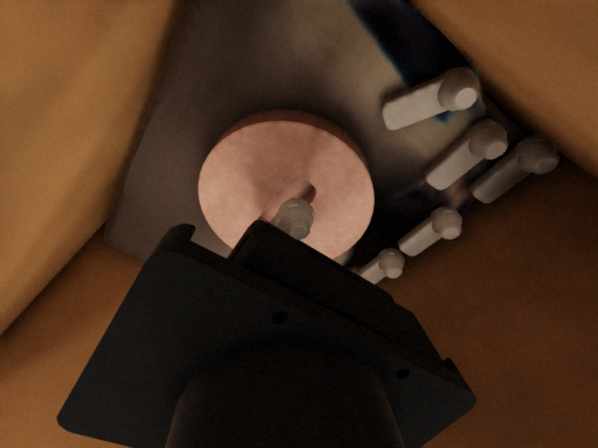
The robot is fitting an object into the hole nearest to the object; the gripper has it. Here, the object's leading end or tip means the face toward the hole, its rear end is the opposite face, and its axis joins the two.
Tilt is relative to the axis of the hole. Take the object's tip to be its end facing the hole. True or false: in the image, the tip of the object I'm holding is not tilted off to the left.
False
